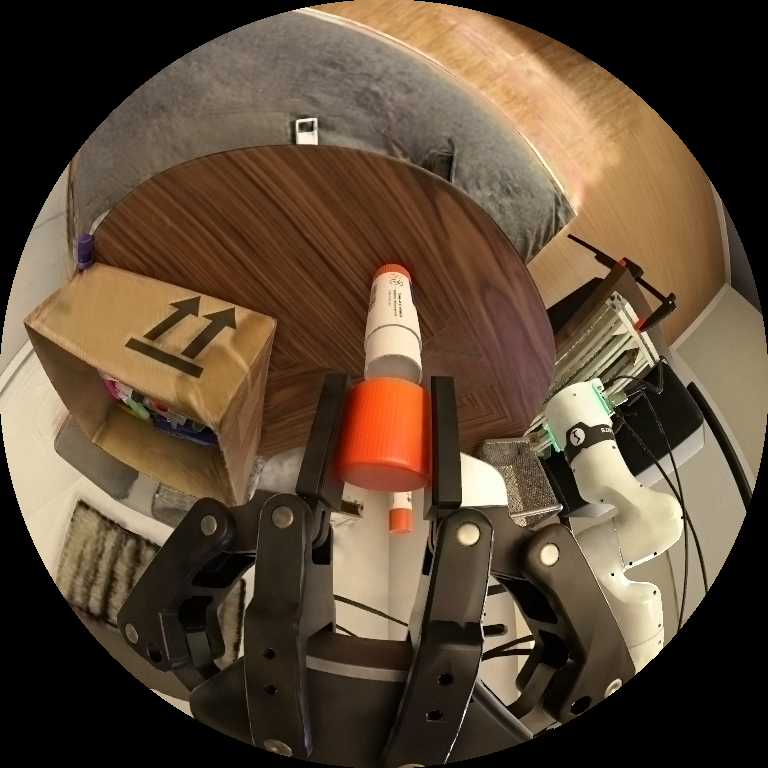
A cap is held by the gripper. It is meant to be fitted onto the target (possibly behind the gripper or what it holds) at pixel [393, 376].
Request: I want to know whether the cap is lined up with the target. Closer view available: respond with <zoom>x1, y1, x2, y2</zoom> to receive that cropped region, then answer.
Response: <zoom>240, 270, 540, 570</zoom>
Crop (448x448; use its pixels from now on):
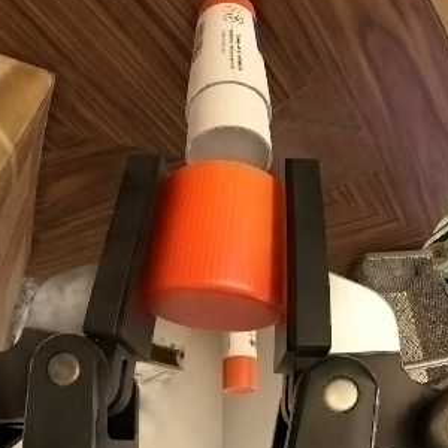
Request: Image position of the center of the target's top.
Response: (228, 159)
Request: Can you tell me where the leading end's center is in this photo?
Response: (224, 200)
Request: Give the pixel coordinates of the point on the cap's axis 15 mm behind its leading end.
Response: (217, 263)
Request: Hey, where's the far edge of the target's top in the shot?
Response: (228, 188)
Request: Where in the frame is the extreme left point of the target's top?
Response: (184, 159)
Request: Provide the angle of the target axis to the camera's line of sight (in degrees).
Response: 43
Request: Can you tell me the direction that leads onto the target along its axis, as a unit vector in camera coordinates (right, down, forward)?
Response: [0.02, -0.71, 0.71]
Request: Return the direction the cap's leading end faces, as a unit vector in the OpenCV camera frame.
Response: [0.11, -0.78, 0.62]
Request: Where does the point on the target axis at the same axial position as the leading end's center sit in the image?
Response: (229, 226)
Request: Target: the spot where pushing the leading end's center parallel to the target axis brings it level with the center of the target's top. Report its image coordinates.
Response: (224, 132)
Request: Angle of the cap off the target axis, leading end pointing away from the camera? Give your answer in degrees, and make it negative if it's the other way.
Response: -6
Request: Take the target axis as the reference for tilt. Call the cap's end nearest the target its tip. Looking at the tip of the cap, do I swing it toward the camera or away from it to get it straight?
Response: Away
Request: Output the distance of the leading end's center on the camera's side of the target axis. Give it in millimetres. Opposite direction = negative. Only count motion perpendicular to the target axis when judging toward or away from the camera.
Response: 9
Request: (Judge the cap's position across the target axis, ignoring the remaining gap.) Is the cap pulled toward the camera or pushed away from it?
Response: pulled
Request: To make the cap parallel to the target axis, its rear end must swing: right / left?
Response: right
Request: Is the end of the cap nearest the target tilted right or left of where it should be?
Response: right
